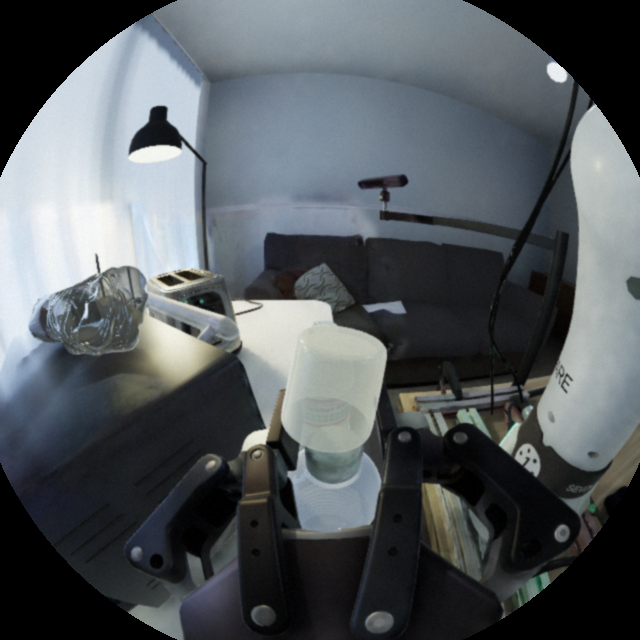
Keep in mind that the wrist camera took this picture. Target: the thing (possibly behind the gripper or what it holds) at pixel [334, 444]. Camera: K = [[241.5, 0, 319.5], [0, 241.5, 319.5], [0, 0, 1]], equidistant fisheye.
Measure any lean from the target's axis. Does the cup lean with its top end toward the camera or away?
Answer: away
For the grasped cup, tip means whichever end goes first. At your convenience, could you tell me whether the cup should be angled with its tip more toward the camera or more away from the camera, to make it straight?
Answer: Away
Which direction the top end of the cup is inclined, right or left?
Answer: It is inclined to the right.
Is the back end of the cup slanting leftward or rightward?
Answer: It slants rightward.
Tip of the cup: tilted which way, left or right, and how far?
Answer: 7.6° to the left
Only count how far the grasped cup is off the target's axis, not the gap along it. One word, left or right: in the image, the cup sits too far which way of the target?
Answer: left
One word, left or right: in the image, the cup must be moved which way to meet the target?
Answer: right
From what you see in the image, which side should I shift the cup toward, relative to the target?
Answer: The right
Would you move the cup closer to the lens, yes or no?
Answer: Yes
